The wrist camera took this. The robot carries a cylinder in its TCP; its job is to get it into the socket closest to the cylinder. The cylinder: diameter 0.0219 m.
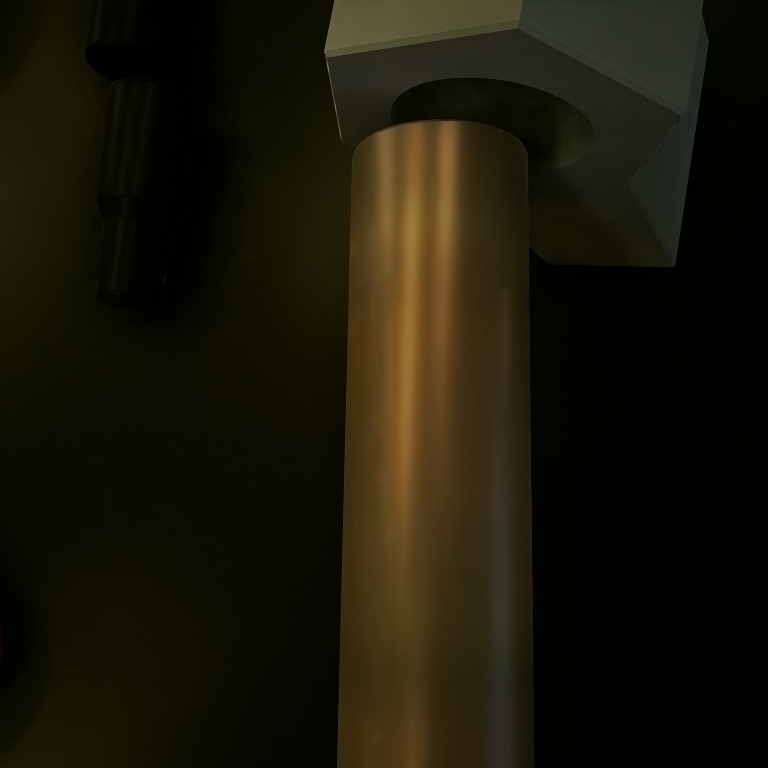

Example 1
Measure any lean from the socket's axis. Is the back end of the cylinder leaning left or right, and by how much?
Right, 10°
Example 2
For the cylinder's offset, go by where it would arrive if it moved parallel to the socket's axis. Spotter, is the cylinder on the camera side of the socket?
No
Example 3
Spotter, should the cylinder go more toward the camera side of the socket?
Yes
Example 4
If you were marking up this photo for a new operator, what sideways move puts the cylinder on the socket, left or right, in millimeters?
Right, 6 mm
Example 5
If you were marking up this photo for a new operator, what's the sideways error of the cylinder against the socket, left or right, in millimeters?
Left, 6 mm
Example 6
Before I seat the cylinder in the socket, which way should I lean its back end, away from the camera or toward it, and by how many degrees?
Away from the camera, by 2 degrees.
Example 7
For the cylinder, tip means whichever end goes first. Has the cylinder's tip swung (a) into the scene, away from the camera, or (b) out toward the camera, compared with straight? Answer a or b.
a
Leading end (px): [439, 160]
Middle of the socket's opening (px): [490, 130]
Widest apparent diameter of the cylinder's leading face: 175 px
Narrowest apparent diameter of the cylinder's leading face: 76 px
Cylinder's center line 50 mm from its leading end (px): [436, 566]
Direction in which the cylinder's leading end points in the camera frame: [0.02, -0.99, 0.15]
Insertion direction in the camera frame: [0.18, -0.98, 0.10]
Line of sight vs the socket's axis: 65 degrees
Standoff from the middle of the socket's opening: 3 mm
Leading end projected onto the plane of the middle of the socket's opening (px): [444, 135]
